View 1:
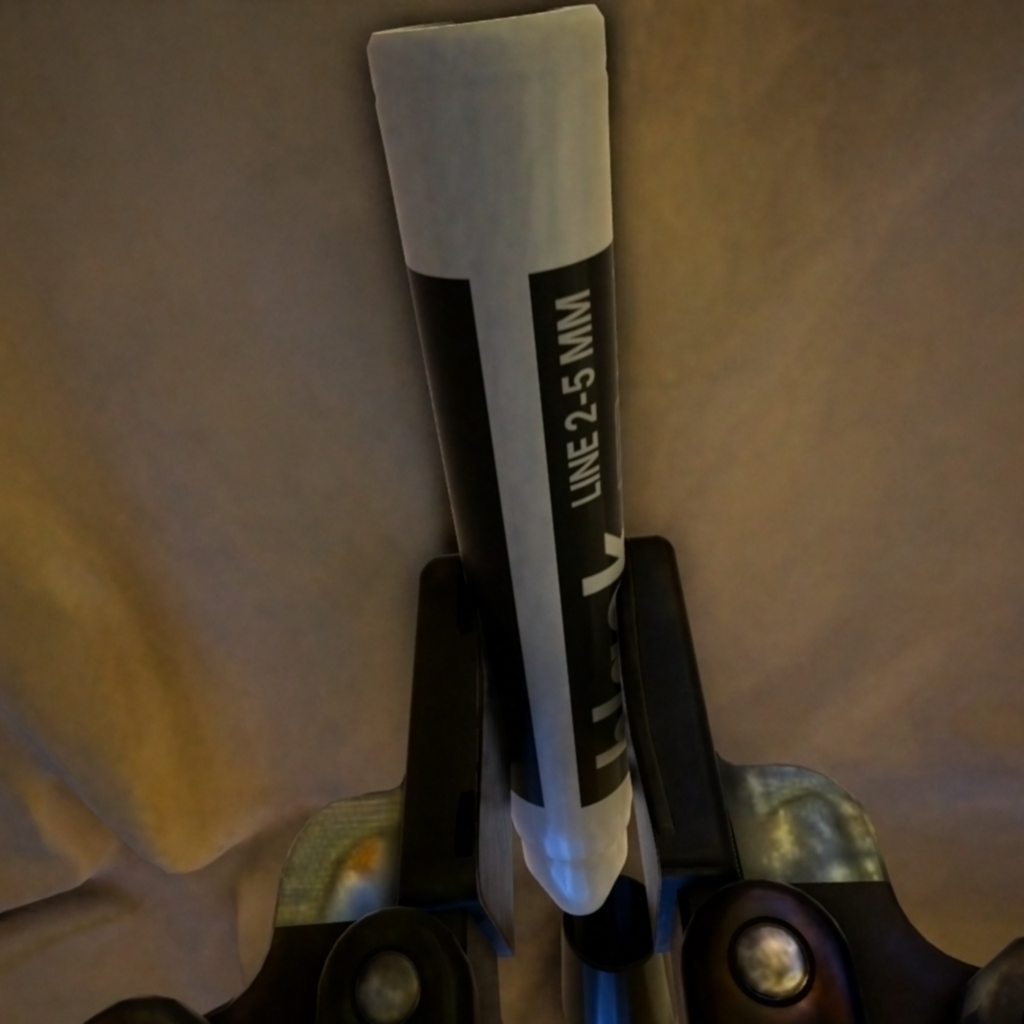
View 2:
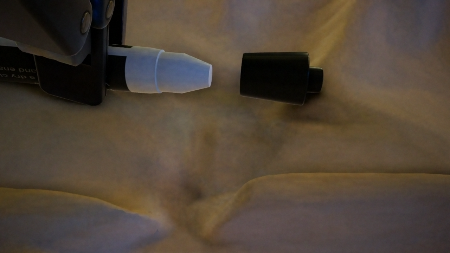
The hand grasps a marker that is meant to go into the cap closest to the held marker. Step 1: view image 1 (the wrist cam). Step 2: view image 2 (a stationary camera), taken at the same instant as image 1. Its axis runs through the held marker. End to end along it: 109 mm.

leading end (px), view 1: (579, 889)
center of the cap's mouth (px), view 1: (612, 918)
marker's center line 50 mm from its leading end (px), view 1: (550, 624)
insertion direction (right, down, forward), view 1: [0.11, 0.85, 0.52]
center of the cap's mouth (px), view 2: (241, 74)
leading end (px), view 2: (210, 75)
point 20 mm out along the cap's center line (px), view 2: (189, 70)
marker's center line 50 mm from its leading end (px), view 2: (78, 64)
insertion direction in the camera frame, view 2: [0.99, 0.09, -0.10]
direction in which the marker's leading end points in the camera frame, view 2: [0.99, 0.10, -0.10]
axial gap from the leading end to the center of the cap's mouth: 11.0 mm
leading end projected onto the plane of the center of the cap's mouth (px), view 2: (240, 78)
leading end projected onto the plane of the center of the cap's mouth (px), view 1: (585, 932)
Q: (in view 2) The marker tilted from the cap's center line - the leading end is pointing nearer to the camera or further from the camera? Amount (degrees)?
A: 0°
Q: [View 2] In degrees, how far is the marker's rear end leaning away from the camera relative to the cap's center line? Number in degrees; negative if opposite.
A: 0
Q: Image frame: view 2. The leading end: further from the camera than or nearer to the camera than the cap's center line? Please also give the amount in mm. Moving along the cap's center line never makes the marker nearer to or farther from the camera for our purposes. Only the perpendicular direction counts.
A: nearer, 4.7 mm
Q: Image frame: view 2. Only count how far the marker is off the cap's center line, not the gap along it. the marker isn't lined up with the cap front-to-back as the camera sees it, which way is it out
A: forward, toward the camera
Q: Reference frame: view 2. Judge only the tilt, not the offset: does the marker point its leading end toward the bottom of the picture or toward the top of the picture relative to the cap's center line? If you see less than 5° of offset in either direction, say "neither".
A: neither
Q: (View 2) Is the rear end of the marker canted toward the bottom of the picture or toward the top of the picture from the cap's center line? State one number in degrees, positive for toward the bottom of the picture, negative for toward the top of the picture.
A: -1
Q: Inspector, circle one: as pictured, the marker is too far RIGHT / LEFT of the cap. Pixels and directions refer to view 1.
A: Left
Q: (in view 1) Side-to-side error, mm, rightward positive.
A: -4.5 mm
